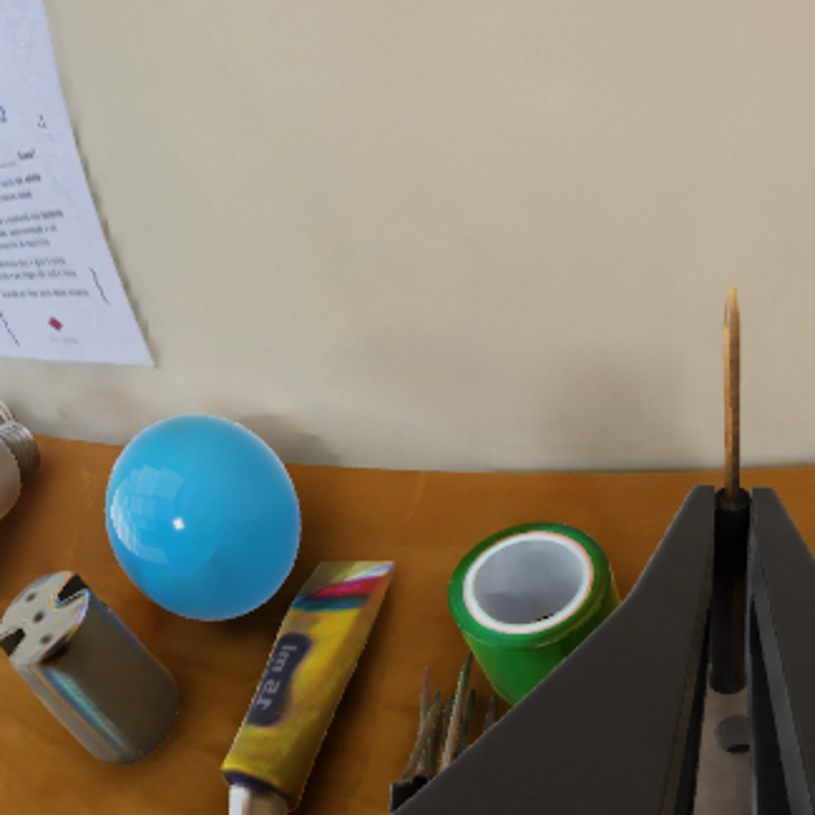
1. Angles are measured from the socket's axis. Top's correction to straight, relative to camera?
4° toward the camera.

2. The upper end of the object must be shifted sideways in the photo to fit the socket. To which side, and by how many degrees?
Left, 6°

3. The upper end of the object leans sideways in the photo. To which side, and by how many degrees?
Right, 6°

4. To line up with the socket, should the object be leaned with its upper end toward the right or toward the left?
Its upper end should be leaned toward the left.

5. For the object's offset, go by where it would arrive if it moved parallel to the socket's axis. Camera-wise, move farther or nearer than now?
Nearer
